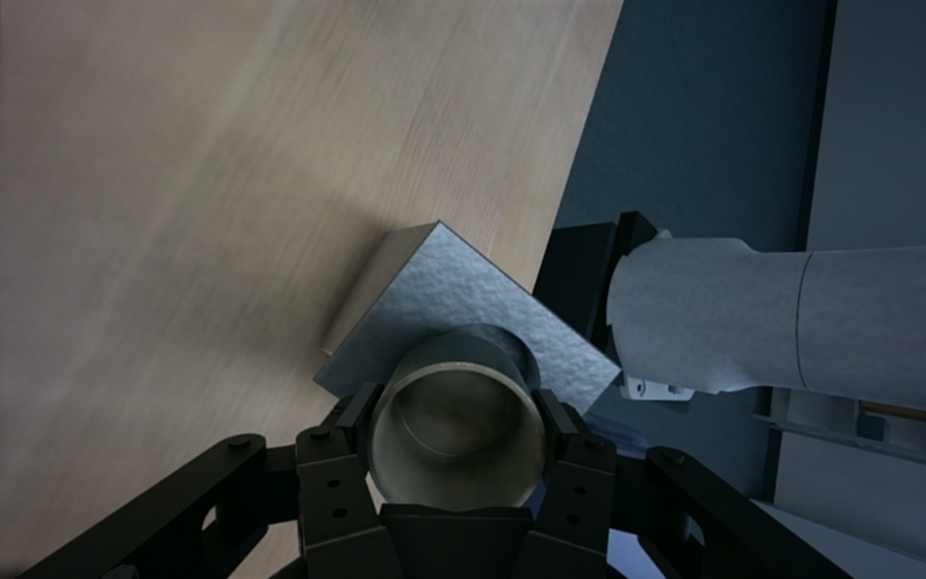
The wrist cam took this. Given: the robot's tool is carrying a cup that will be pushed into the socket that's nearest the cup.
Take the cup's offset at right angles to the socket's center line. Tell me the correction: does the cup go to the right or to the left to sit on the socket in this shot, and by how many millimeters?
To the right, 8.8 millimeters
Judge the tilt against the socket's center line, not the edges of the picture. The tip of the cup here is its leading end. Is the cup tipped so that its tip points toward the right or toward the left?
Its tip points toward the right.
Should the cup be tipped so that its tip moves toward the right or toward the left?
Its tip should move toward the left.
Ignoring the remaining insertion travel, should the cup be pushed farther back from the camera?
Yes.
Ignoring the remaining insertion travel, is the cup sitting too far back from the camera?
No.
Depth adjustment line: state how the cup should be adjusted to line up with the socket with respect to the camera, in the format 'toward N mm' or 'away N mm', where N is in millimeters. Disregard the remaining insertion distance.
away 2.4 mm
